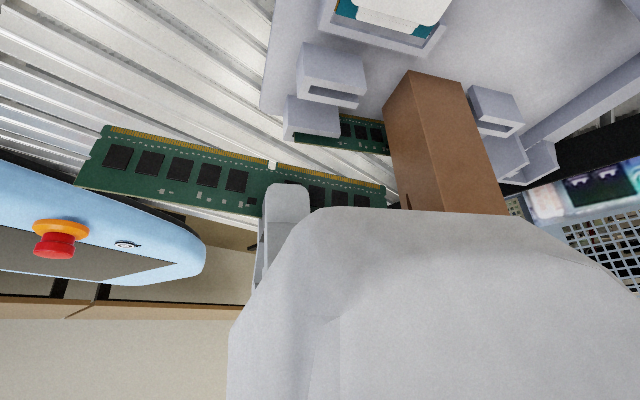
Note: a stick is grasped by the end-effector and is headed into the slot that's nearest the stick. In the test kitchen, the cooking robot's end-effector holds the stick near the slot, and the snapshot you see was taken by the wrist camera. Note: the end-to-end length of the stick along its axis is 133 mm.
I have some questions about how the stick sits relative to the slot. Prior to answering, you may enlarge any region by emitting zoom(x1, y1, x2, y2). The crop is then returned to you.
zoom(120, 80, 440, 400)
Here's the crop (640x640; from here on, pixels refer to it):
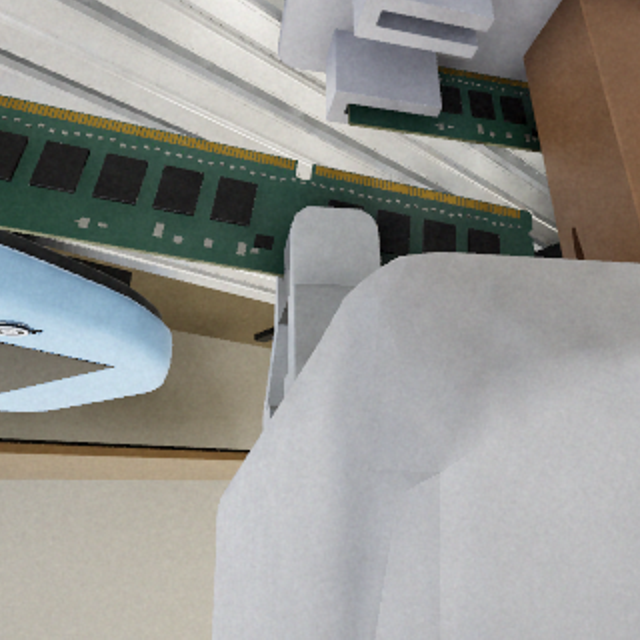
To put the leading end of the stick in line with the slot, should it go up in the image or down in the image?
down
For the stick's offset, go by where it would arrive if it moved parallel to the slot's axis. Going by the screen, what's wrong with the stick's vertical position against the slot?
It's high
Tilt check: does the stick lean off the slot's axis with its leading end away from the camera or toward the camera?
toward
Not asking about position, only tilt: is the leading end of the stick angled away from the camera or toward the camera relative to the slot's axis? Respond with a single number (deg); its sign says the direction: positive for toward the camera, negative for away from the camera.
3
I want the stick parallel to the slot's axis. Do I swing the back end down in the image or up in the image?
down
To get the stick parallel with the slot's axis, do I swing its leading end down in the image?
no
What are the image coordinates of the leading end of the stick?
(533, 264)
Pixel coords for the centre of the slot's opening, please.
(584, 279)
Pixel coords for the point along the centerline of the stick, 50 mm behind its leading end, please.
(343, 226)
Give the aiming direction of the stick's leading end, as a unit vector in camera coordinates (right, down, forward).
[0.95, 0.19, 0.24]
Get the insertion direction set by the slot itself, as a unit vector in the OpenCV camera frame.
[0.95, 0.08, 0.30]
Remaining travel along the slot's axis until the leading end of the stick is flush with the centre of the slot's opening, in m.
0.0159 m
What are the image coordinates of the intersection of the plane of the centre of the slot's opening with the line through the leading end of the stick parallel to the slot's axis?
(587, 268)
